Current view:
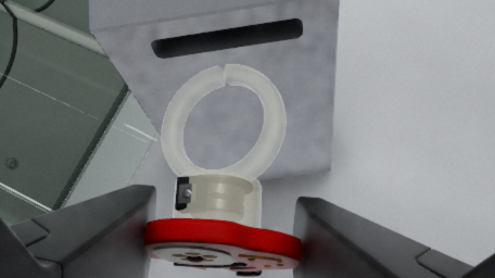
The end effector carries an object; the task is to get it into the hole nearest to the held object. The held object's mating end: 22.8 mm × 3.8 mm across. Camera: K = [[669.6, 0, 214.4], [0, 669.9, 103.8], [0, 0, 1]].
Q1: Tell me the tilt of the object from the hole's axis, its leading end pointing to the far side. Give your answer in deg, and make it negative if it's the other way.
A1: 1

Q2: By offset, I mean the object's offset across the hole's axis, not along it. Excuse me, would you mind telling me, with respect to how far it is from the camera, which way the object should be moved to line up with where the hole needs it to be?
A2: Nearer the camera

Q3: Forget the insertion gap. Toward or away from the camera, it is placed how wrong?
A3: Too far away from the camera

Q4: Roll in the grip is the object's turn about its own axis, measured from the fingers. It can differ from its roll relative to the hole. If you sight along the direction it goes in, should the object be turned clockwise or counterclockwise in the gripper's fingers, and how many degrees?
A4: Clockwise, 27 degrees

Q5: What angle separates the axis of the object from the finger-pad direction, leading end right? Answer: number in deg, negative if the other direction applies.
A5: 0

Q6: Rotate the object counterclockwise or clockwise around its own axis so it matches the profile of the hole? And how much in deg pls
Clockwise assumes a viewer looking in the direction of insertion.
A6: 17° clockwise

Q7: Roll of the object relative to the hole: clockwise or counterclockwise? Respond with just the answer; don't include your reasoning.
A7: counterclockwise

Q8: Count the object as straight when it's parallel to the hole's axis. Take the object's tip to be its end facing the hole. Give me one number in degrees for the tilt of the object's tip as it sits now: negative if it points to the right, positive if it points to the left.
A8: -9°

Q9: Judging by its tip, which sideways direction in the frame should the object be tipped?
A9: Left

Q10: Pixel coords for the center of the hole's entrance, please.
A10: (227, 39)

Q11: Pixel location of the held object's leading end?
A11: (225, 67)

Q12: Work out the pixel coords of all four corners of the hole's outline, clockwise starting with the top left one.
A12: (148, 41), (302, 17), (303, 37), (157, 59)

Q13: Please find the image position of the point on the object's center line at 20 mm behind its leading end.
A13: (219, 173)

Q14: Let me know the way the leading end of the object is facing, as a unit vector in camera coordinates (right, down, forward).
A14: [0.06, -0.91, 0.40]

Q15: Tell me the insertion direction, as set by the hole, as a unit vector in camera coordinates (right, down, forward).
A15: [-0.09, -0.92, 0.39]

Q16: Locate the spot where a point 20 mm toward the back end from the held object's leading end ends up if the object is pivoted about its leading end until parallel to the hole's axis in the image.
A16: (237, 174)
